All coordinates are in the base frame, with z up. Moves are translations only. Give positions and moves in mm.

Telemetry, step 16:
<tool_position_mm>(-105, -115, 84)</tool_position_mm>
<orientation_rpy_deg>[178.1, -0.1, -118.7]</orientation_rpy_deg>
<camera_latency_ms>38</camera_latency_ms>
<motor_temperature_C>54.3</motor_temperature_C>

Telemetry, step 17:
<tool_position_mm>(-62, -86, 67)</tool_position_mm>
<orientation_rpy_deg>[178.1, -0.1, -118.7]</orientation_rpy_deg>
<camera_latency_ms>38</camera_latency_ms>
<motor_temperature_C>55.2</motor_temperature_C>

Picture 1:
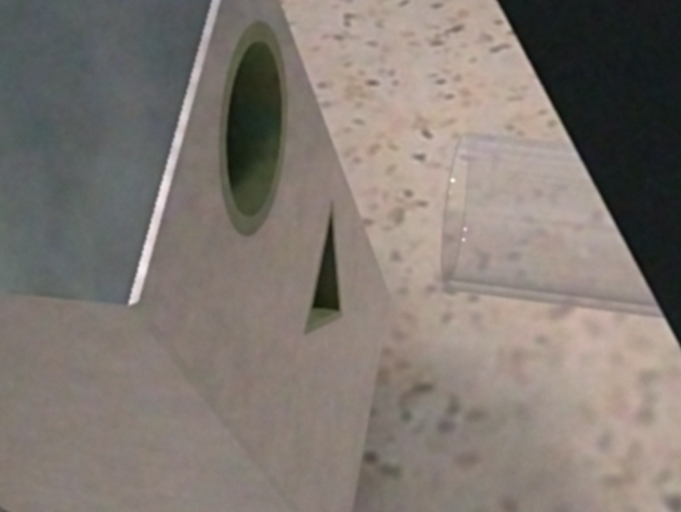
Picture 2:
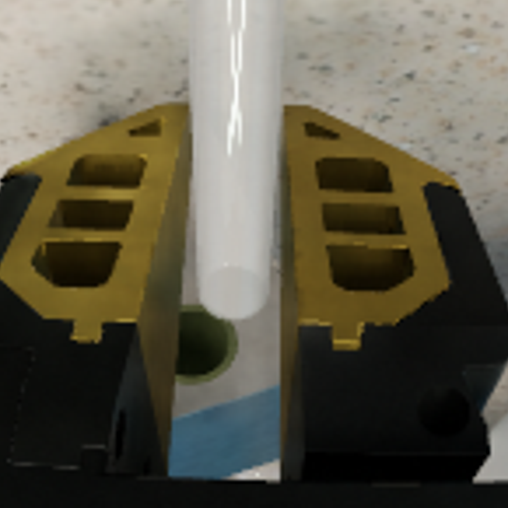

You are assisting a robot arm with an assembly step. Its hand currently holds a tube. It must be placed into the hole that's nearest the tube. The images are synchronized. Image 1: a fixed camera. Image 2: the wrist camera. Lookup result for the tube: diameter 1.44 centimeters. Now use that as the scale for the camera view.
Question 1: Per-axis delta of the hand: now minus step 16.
(43, 29, -17)
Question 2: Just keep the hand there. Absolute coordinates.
(-62, -86, 67)
